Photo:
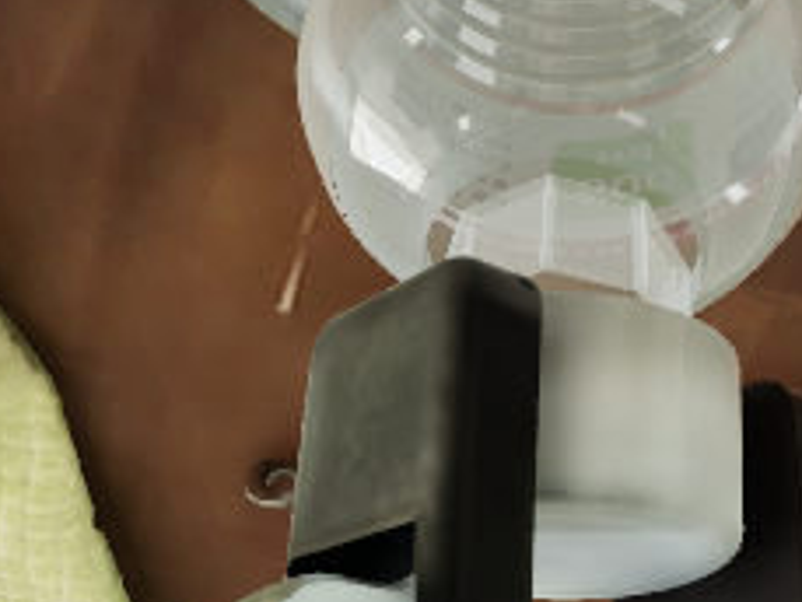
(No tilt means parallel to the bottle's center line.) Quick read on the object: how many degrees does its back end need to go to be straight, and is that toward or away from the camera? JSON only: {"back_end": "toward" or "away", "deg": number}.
{"back_end": "toward", "deg": 23}
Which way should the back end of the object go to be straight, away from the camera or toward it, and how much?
Toward the camera, 23 degrees.
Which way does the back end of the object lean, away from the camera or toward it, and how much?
Away from the camera, 23 degrees.
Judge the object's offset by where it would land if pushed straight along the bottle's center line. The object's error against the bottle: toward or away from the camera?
Toward
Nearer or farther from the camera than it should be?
nearer
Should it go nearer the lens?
No
